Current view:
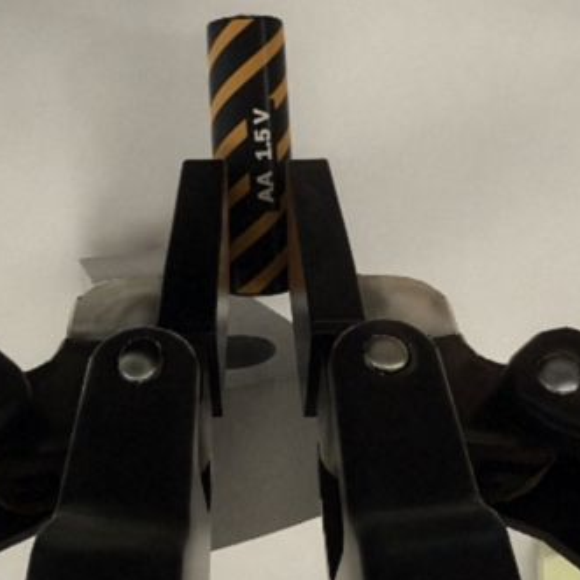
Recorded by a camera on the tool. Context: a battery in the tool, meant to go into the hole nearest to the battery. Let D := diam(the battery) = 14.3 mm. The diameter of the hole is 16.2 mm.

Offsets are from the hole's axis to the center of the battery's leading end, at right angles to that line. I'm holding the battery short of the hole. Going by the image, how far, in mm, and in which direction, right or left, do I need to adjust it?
6 mm, left

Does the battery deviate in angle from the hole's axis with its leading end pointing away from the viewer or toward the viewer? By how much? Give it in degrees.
toward, 4.4°

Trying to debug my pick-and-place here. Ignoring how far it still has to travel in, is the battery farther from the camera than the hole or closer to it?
Closer
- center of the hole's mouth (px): [233, 351]
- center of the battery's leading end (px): [259, 288]
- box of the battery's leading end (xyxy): [219, 279, 299, 298]
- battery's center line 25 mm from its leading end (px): [251, 152]
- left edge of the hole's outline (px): [190, 353]
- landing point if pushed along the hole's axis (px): [264, 354]
